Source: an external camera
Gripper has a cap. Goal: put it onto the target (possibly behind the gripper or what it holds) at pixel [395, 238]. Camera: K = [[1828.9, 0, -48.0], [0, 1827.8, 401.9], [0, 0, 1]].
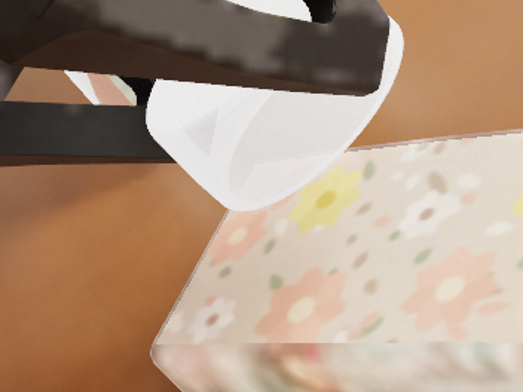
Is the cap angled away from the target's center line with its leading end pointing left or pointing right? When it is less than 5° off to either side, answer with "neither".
right

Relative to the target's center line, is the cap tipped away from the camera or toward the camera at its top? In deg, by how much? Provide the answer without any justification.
away, 6°

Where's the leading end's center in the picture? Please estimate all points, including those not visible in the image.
(308, 115)

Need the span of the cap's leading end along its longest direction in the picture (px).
250 px

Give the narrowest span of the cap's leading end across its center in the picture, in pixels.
98 px

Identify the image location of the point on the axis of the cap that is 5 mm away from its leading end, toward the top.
(289, 97)

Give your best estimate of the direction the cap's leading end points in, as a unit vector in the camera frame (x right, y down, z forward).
[0.74, 0.57, 0.36]

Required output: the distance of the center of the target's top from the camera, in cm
35.5 cm

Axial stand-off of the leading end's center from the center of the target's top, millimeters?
32.0 mm

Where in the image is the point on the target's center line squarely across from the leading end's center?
(301, 125)

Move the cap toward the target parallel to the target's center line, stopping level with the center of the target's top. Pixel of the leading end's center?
(401, 228)

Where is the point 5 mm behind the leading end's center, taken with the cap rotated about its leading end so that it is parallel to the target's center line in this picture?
(292, 96)
